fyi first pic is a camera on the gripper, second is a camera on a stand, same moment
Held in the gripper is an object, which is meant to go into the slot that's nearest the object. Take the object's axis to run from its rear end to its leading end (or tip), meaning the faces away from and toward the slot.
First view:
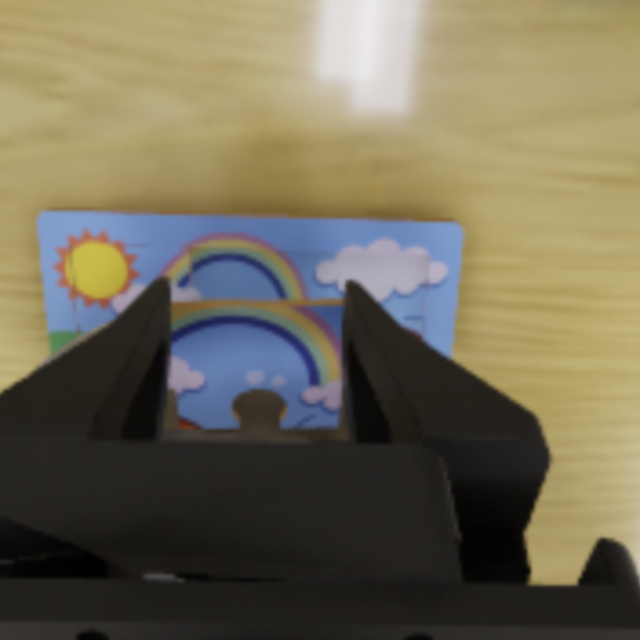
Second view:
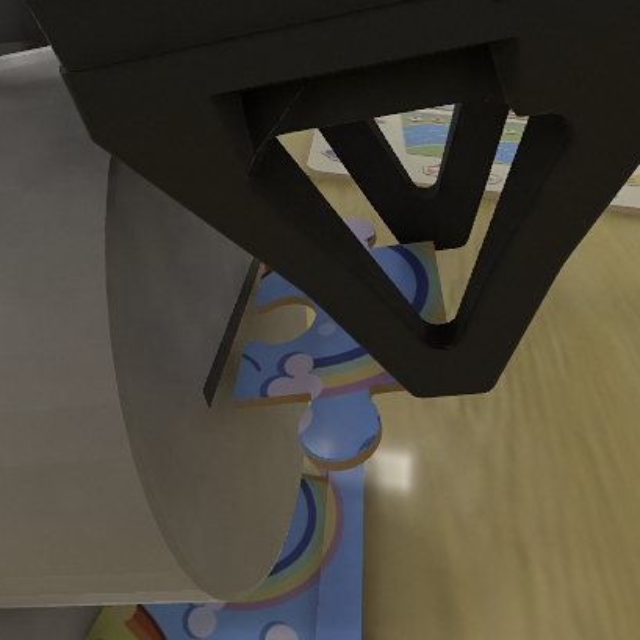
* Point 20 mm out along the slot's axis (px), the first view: (212, 384)
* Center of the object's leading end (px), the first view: (259, 425)
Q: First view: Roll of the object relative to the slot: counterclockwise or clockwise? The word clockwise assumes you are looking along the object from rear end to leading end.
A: Counterclockwise
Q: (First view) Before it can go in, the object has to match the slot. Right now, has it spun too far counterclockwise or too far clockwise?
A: counterclockwise
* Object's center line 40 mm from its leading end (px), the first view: (256, 311)
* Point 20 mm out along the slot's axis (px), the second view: (330, 275)
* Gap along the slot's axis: 2 mm
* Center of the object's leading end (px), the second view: (251, 327)
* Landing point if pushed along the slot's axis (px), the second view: (241, 328)
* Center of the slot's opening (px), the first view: (215, 438)
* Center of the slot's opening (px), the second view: (248, 285)
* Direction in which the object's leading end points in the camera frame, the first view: [0.02, 0.77, 0.64]
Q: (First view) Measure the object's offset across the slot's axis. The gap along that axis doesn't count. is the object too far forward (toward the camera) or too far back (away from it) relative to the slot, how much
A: too far back, 2 mm
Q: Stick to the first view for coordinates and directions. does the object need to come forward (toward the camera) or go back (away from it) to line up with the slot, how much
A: forward, 2 mm
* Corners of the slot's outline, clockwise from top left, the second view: (272, 207), (276, 221), (209, 409), (202, 390)
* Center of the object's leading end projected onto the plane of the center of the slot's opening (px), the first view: (259, 430)
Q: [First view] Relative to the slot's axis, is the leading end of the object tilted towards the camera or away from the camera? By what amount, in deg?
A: Away, 1 degree
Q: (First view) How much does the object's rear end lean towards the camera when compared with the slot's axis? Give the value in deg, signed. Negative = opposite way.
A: 1
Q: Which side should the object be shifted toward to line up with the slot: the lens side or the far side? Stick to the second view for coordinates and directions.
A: the far side
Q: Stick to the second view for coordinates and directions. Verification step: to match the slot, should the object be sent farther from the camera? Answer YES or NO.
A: YES
